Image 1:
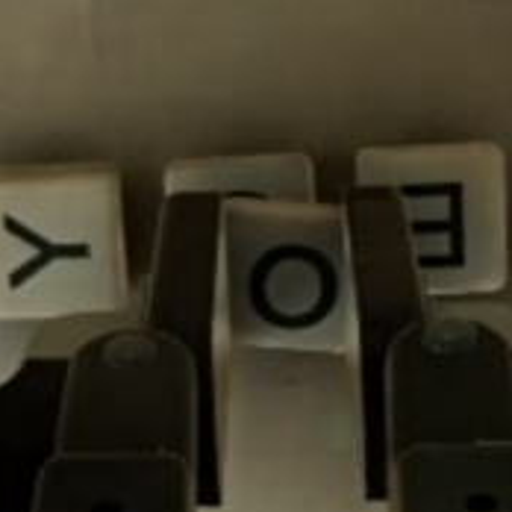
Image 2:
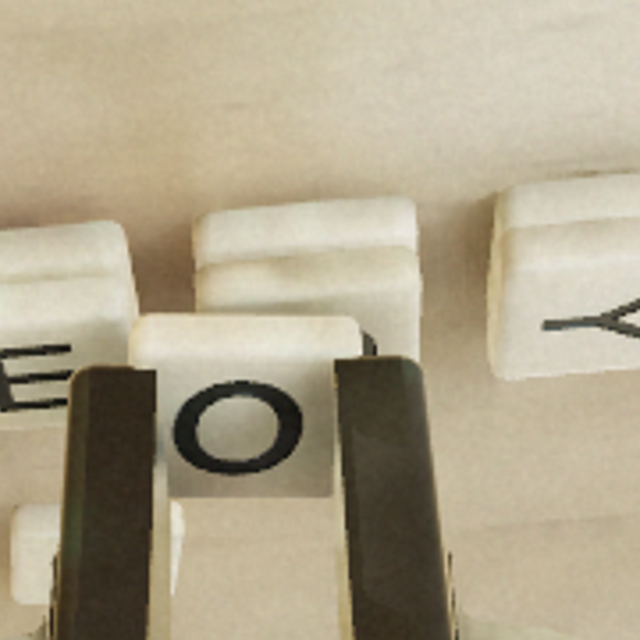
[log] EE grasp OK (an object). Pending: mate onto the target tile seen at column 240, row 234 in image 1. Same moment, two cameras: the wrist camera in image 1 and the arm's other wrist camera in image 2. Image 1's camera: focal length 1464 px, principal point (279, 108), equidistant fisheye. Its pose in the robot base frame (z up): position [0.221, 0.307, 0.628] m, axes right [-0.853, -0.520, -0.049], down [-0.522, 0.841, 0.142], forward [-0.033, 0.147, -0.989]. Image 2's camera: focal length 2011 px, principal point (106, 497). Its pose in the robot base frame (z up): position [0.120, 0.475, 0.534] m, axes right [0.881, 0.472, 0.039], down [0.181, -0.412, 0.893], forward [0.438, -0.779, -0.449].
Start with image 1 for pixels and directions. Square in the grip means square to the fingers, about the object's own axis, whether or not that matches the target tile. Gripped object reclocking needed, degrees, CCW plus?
+6°

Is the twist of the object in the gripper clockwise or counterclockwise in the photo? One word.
clockwise

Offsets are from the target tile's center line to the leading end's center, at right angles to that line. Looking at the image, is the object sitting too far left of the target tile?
No

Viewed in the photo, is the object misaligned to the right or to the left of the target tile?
Right

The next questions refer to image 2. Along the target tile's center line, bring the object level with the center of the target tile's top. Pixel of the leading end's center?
(233, 340)

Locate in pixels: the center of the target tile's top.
(311, 354)

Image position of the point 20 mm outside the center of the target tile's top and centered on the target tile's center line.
(332, 560)

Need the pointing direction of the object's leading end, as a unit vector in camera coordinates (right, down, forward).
[-0.01, -0.76, 0.64]

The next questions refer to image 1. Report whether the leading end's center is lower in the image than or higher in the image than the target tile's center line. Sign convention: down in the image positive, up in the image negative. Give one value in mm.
3.2

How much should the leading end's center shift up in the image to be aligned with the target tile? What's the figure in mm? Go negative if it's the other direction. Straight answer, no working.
3.2

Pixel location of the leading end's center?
(292, 268)

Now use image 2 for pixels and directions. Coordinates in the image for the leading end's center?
(237, 392)

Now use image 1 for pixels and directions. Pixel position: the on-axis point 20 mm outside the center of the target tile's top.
(227, 273)

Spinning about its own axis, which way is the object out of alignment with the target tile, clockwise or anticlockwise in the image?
It's out clockwise.

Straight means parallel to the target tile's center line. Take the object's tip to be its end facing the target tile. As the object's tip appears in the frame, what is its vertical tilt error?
Tip tilted up

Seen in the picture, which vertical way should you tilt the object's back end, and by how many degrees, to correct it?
Up, 14°

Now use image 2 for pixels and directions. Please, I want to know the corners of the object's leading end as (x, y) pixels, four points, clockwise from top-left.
(130, 312), (361, 313), (336, 466), (123, 465)

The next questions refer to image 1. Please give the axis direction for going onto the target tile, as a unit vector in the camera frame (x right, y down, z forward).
[0.05, -0.14, 0.99]

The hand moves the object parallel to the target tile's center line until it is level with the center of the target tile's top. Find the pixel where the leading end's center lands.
(293, 258)

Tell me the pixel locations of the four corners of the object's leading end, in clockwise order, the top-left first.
(220, 194), (375, 206), (360, 339), (212, 327)

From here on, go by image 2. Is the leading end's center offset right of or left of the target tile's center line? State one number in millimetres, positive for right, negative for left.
-6.7

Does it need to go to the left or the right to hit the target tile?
right
